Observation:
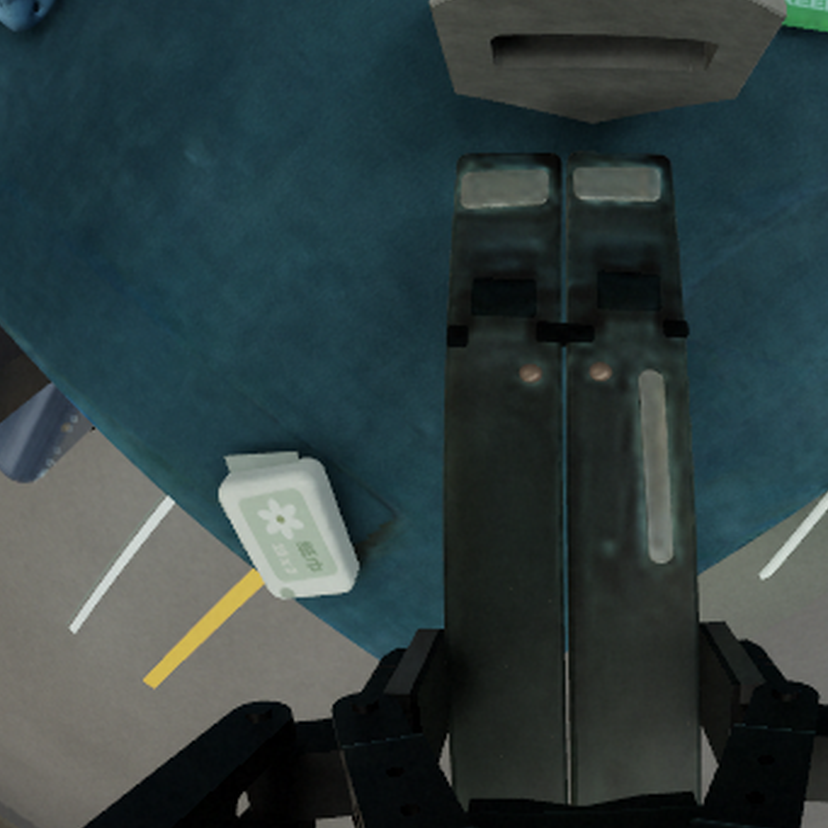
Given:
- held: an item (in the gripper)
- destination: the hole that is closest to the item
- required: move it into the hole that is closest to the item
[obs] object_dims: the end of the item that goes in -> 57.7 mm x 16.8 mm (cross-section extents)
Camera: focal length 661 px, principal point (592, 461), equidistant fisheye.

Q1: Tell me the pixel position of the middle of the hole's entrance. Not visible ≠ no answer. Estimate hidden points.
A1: (604, 51)
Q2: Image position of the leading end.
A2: (563, 164)
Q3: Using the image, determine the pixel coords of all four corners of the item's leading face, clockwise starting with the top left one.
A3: (459, 151), (669, 151), (661, 181), (465, 180)
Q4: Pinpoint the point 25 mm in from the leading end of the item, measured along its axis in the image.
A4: (563, 241)
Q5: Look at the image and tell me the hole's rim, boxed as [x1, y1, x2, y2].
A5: [489, 35, 720, 72]
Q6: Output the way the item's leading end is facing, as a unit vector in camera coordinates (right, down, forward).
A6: [-0.01, -0.99, 0.16]
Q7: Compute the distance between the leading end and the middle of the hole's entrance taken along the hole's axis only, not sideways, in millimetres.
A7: 26.9
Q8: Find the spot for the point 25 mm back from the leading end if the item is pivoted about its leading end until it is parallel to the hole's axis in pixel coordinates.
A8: (564, 249)
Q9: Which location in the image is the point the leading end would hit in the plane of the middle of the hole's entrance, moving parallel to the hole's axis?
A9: (563, 81)
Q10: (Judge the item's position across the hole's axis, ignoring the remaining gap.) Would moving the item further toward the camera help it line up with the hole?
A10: Yes
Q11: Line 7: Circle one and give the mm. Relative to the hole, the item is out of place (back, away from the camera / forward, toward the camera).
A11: Back, away from the camera, 17.0 mm
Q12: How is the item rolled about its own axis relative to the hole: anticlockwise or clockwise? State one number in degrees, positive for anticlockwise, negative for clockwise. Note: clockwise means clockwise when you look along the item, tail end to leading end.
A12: 1
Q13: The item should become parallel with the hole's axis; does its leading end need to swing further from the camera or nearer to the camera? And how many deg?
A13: 14° nearer
